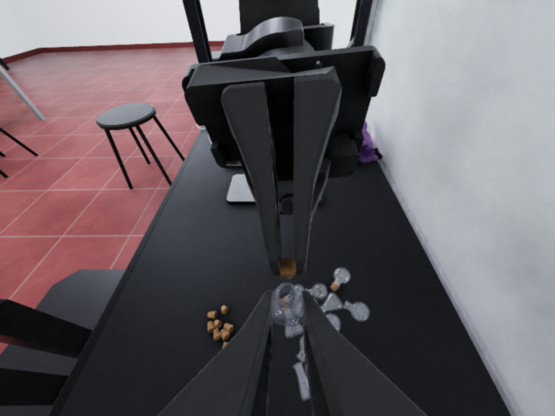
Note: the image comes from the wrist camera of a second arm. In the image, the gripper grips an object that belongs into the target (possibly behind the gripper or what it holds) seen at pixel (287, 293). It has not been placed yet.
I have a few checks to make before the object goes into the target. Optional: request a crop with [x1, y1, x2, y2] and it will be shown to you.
[250, 240, 350, 340]
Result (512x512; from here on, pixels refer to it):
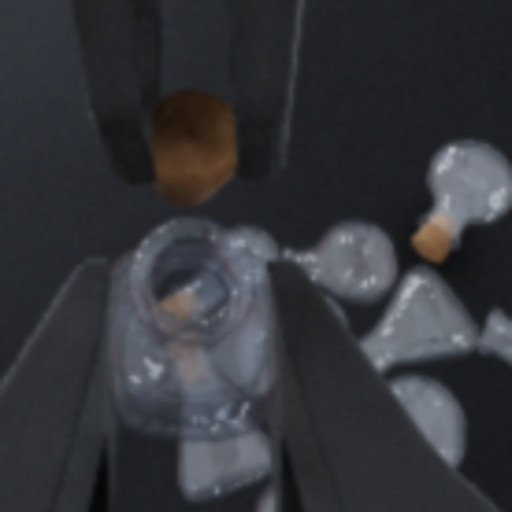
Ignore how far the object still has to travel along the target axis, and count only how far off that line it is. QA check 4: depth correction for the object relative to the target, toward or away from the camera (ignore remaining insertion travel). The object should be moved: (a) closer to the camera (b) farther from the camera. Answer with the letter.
a
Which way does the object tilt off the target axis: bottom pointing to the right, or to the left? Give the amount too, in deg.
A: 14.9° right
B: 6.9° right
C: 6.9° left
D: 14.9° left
C
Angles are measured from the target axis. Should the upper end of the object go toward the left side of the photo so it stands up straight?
Yes
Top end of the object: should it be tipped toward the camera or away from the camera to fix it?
away
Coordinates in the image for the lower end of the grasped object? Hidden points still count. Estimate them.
[183, 177]
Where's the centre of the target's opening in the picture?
[191, 273]
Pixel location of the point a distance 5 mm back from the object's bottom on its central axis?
[190, 155]
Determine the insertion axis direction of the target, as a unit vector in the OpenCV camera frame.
[0.03, 0.68, 0.74]
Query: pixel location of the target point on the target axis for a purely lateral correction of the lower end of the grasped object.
[191, 255]
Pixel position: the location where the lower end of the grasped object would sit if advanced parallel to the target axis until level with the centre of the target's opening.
[183, 198]
